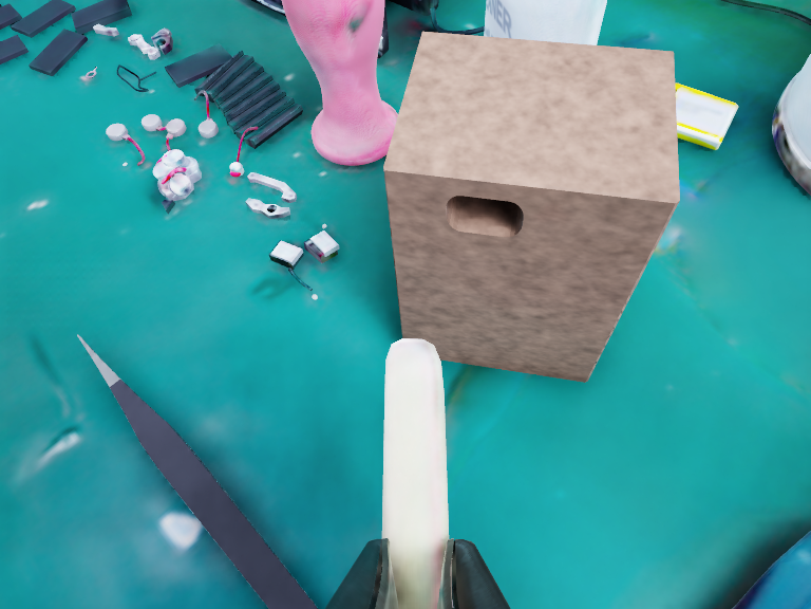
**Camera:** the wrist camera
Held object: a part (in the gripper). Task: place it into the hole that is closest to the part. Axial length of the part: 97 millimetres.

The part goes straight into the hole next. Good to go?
No. Tilt the part's back end 11° to the left and 10° nearer to the camera, pivoting on its leading end. Shift the part 8.8 mm to the right and 2.8 mm nearer to the camera. Then guide it straight in.
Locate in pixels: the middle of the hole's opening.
[484, 217]
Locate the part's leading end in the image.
[412, 340]
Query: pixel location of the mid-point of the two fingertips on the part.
[415, 576]
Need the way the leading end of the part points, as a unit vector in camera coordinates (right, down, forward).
[0.00, -0.94, 0.34]
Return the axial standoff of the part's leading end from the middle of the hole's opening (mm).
28.3 mm
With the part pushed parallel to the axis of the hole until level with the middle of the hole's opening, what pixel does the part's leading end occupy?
[438, 218]
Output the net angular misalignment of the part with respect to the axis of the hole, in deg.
15°
